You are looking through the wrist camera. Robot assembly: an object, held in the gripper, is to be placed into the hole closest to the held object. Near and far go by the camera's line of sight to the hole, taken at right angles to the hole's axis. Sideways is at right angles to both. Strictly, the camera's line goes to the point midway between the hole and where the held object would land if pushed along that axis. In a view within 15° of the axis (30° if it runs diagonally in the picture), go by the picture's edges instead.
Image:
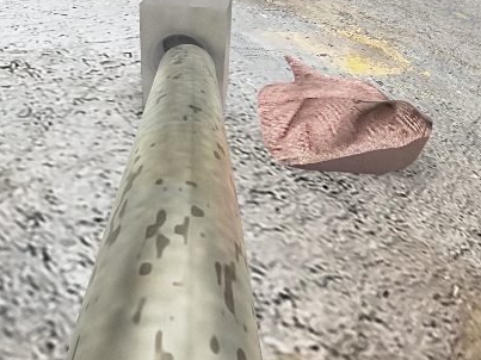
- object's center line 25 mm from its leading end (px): (185, 82)
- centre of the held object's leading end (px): (186, 71)
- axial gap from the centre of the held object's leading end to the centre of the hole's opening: 11 mm
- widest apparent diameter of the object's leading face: 57 px
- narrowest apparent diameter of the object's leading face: 55 px
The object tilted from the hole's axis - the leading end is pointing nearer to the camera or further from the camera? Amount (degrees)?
further, 13 degrees
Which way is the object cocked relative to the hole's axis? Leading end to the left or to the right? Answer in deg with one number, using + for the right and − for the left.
-4
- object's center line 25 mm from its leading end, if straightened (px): (179, 90)
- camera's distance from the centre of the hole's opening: 28.5 cm
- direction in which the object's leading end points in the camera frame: [0.02, -0.34, 0.94]
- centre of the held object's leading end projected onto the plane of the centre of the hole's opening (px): (189, 64)
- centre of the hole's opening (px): (179, 60)
